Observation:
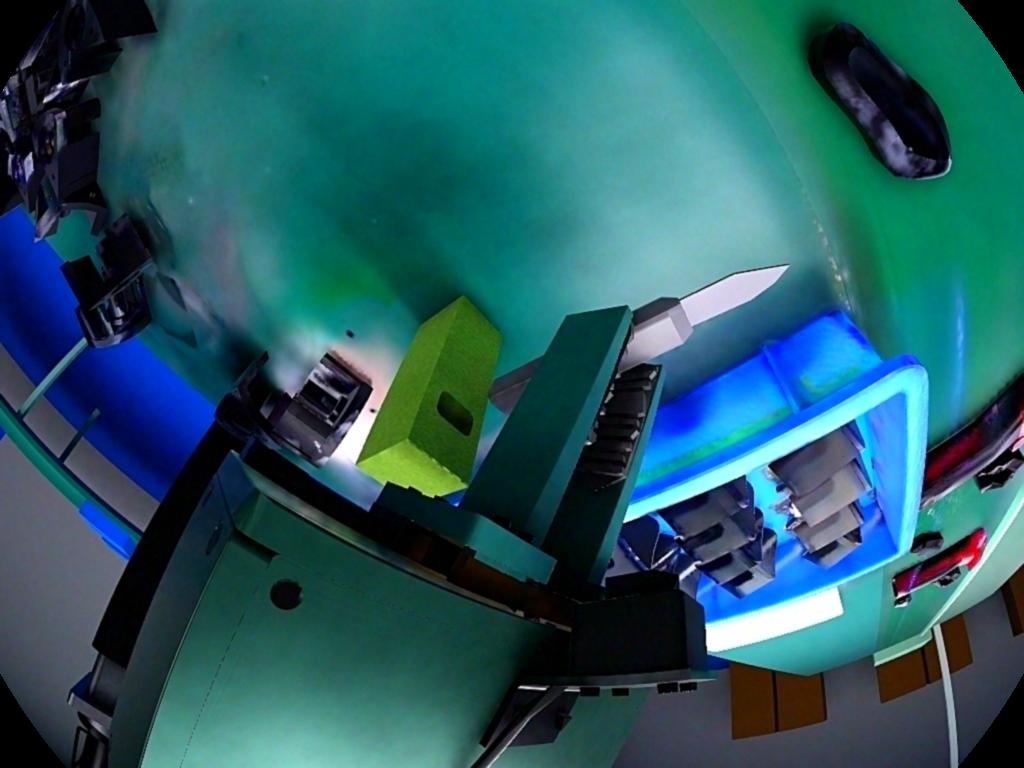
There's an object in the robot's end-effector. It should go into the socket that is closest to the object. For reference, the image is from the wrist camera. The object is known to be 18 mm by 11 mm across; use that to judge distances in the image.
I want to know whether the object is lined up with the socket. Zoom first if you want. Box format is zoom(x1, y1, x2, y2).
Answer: zoom(440, 340, 580, 480)
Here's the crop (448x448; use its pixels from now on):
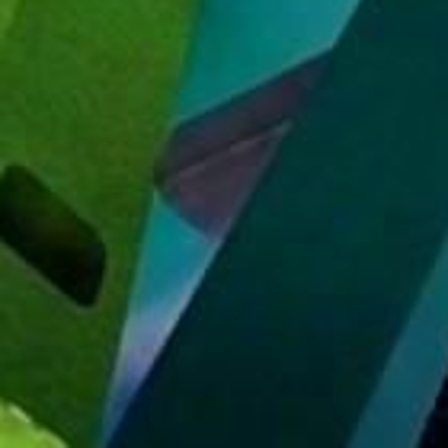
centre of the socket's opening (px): (51, 235)
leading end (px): (190, 199)
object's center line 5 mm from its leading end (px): (224, 183)
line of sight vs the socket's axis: 52°
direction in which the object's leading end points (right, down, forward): [-0.81, 0.39, 0.44]
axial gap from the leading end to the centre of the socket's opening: 22 mm
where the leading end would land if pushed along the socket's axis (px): (61, 261)
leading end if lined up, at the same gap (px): (179, 171)
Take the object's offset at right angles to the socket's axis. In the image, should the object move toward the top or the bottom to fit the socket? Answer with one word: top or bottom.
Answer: top
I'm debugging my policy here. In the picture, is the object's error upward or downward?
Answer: Downward
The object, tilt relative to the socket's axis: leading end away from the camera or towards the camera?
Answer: towards
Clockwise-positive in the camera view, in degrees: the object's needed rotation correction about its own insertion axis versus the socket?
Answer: 10°
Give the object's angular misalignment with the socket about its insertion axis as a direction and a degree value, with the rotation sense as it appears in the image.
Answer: anticlockwise 10 deg
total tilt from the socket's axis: 3°
